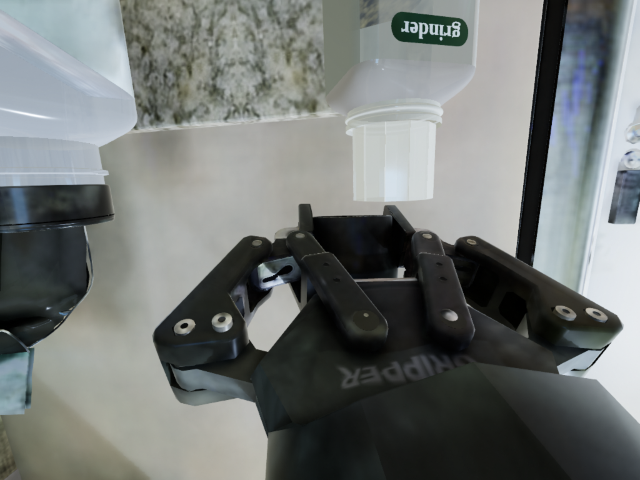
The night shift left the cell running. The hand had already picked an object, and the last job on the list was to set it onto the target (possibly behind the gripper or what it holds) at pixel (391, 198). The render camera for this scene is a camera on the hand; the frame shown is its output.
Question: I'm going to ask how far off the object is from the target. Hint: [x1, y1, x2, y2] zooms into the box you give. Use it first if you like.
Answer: [220, 140, 490, 410]
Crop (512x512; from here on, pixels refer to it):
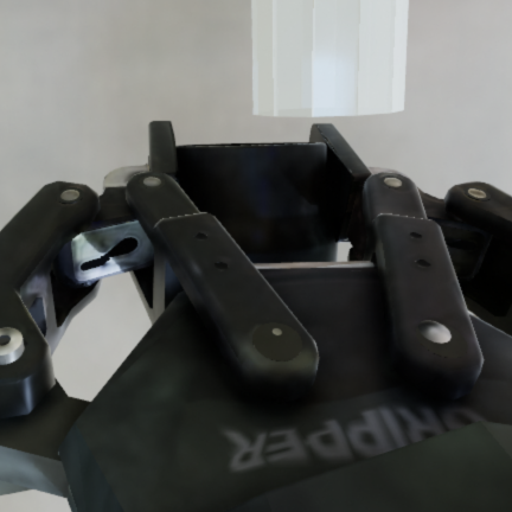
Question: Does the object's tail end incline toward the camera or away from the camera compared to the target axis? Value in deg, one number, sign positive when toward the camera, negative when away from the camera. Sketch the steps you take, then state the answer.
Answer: Leading end at (245, 143)
30 mm back along its center line: (246, 242)
If it were straight, that would be at (246, 240)
The difference has a component of 2.9 px toward the camera
At about 0.99 px/mm, that's 2.9 / 0.99 = 2.9 mm
Its tail end leans asin(2.9 / 30) = 6° that way, so its leading end points away from the camera
Answer: 6
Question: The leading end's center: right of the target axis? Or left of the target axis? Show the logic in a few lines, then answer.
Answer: Leading end at (245, 143), target at (324, 111)
Gap along the axis ≈ 9.1 mm
Pushed straight on, it lands at (244, 113)
Its miss has a component of 80.0 px left
Scale that way ≈ 3.5 px/mm
Offset = 80.0 / 3.5 = 22.9 mm
Answer: left
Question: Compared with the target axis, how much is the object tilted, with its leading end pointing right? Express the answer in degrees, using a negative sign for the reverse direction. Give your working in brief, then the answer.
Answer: Leading end at (245, 143)
30 mm back along its center line: (246, 242)
If it were straight, that would be at (246, 240)
The difference has a component of 1.0 px right
At about 3.26 px/mm, that's 1.0 / 3.26 = 0.3 mm
Its tail end leans asin(0.3 / 30) = 1° that way, so its leading end points left
Answer: -1
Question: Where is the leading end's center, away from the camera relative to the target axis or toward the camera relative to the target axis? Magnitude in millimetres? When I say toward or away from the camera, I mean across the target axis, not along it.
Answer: Hard to tell from this view: probably between 2.0 mm toward and 13.0 mm away. A closer look or another angle would help.
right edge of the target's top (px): (401, 109)
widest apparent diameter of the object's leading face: 160 px
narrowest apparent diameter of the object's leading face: 3 px
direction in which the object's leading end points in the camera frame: [-0.03, -0.99, -0.10]
